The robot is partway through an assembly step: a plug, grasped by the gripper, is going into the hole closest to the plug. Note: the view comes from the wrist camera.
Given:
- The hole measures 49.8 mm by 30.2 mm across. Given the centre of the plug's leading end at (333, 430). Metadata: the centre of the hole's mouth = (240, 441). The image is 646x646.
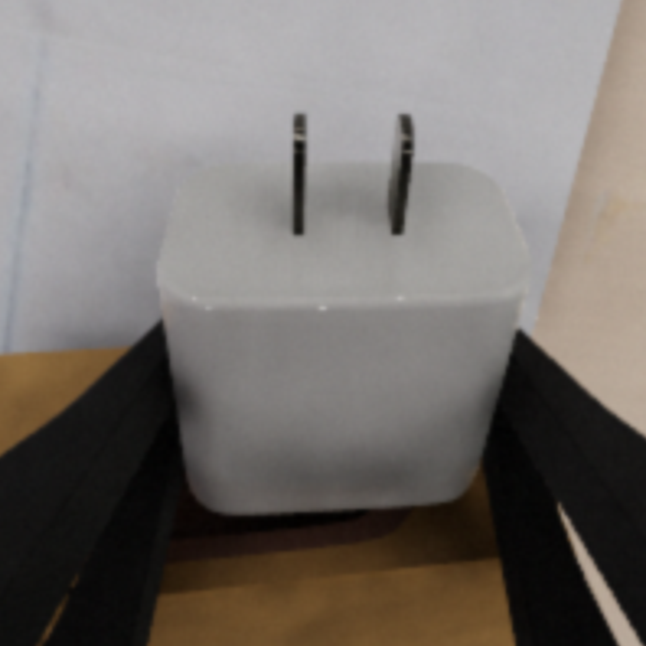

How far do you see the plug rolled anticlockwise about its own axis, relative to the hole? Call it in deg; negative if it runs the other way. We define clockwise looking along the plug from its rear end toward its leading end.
-2.4
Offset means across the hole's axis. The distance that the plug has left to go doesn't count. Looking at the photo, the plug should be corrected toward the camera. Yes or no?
No
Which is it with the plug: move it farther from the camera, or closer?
Move it farther from the camera, 2 mm.
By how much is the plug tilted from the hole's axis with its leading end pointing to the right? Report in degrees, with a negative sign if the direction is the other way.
0.4
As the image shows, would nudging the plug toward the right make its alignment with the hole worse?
Yes
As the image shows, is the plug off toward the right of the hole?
Yes
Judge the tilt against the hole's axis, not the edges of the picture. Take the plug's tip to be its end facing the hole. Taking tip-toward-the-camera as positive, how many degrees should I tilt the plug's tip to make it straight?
2.5 degrees
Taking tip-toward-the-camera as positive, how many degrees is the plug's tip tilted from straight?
-2.5 degrees
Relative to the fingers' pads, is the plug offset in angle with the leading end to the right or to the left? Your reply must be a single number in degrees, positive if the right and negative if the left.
-0.7
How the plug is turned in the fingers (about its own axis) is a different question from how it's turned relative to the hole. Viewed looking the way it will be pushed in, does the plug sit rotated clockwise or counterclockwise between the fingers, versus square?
counterclockwise
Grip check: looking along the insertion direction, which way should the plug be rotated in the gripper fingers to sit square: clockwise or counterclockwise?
Clockwise
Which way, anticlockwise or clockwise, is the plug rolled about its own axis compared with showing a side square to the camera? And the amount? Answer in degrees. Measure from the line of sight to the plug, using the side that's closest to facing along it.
5.8 deg anticlockwise
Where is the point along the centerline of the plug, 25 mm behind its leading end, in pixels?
(339, 335)
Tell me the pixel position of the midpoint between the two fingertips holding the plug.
(338, 332)
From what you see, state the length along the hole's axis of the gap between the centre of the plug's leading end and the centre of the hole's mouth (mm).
4
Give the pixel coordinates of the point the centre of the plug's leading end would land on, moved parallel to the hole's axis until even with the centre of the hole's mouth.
(332, 445)
